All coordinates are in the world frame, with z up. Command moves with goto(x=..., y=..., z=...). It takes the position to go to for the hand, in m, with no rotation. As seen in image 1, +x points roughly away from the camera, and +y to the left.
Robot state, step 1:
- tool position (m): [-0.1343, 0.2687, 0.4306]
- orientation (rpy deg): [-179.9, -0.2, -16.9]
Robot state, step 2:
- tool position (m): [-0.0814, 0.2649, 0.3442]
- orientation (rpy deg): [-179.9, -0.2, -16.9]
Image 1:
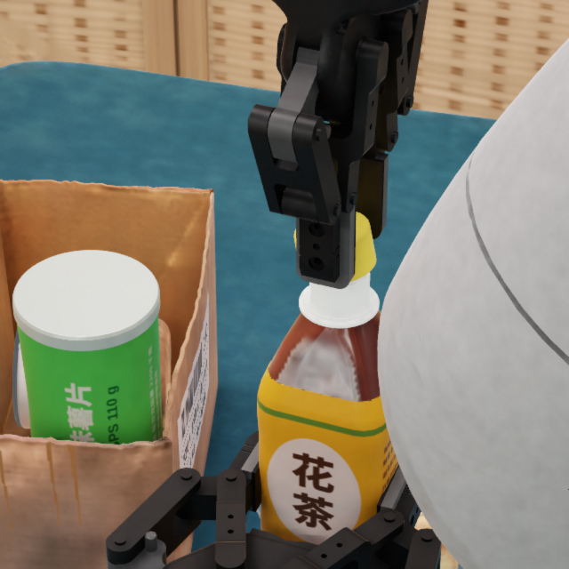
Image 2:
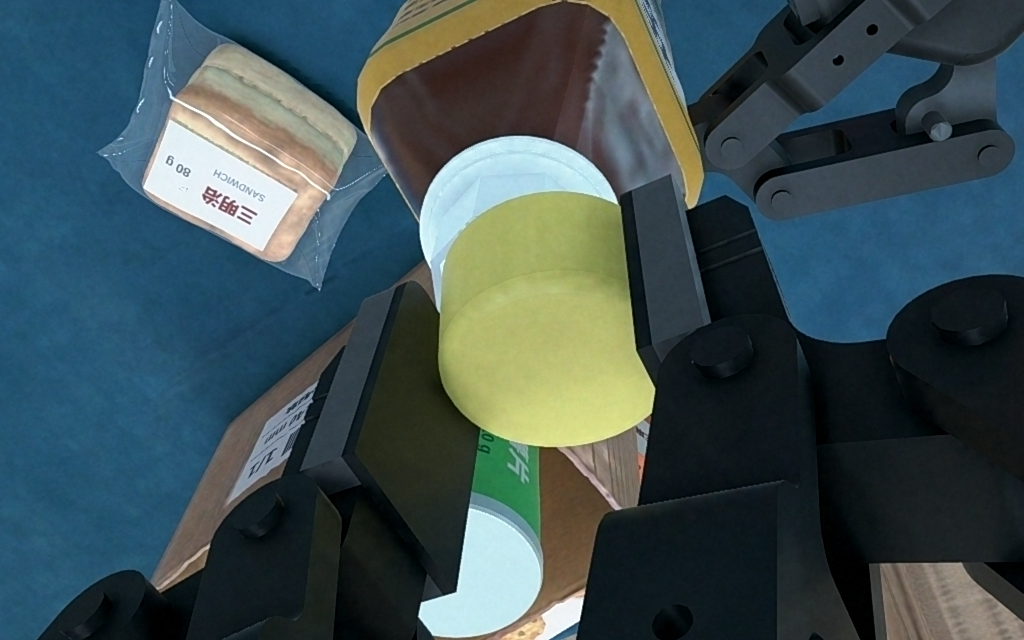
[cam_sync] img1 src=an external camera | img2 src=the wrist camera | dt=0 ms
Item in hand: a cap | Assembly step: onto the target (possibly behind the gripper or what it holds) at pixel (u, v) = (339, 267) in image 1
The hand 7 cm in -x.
goto(x=-0.1514, y=0.2649, z=0.3442)
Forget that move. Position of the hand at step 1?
[-0.1343, 0.2687, 0.4306]
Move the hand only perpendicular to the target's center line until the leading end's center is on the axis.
goto(x=-0.0735, y=0.2647, z=0.3442)
